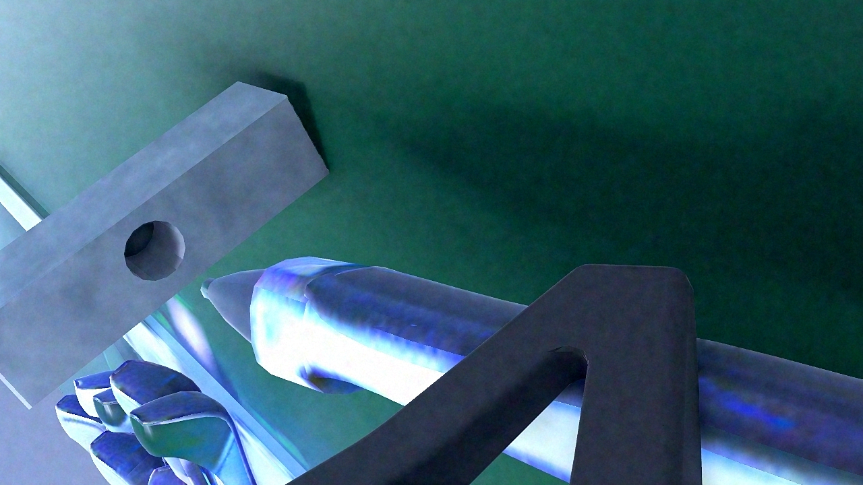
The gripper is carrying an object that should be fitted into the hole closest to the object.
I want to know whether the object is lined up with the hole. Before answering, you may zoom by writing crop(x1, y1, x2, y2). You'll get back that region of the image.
crop(50, 110, 400, 460)
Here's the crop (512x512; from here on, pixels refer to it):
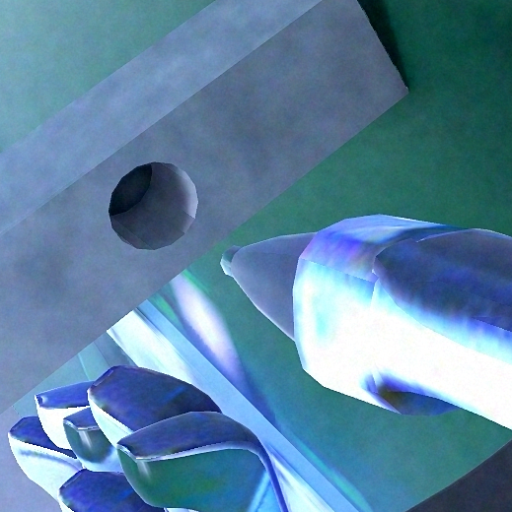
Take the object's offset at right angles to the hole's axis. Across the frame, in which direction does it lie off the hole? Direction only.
left
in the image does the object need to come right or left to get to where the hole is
right
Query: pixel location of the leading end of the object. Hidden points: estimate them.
(229, 259)
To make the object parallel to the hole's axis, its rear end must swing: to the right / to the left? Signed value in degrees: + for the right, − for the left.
-5.8
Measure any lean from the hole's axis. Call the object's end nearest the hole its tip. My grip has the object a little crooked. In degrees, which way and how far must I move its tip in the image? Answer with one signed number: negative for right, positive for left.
-5.8°
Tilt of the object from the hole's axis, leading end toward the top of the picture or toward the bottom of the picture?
down
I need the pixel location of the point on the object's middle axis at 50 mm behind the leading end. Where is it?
(447, 328)
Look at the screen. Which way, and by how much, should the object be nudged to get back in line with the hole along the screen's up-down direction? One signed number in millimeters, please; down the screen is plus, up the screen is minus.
+2 mm
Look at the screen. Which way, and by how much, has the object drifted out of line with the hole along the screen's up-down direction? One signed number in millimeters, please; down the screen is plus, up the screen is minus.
-2 mm
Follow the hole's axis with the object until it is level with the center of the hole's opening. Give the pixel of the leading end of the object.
(143, 197)
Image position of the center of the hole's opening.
(154, 206)
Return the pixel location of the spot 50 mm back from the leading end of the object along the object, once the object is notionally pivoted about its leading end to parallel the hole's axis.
(412, 389)
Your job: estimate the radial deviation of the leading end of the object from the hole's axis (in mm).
2 mm
